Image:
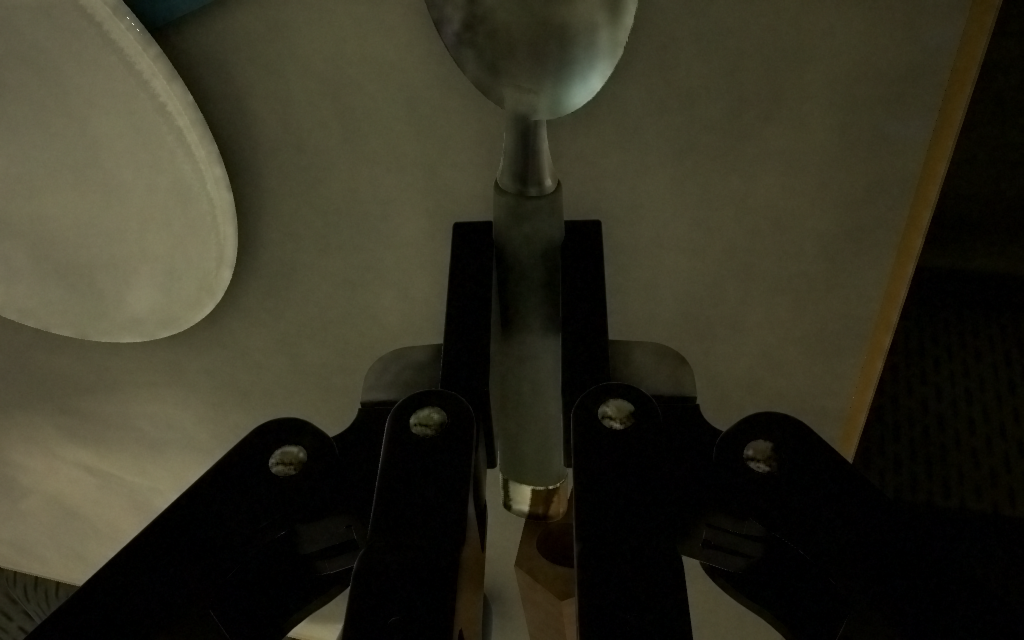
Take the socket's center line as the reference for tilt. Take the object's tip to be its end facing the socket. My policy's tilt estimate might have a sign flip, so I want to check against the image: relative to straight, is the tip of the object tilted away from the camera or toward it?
The tip is tilted away from the camera.
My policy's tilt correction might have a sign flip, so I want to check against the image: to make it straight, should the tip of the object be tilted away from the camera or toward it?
The tip should be tilted toward the camera.
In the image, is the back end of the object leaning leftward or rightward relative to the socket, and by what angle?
Rightward, 4°
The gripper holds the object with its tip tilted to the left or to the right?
The tip is tilted to the left.
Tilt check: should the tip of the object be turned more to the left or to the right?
right
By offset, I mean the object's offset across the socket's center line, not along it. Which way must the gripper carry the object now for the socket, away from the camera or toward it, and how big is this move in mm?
Toward the camera, 11.5 mm.
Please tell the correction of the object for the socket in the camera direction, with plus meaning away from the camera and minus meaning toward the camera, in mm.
-11.5 mm
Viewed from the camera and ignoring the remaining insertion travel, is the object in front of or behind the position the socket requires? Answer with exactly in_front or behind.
behind
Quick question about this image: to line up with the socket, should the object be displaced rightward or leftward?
It should be displaced rightward.
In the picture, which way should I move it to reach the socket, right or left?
right
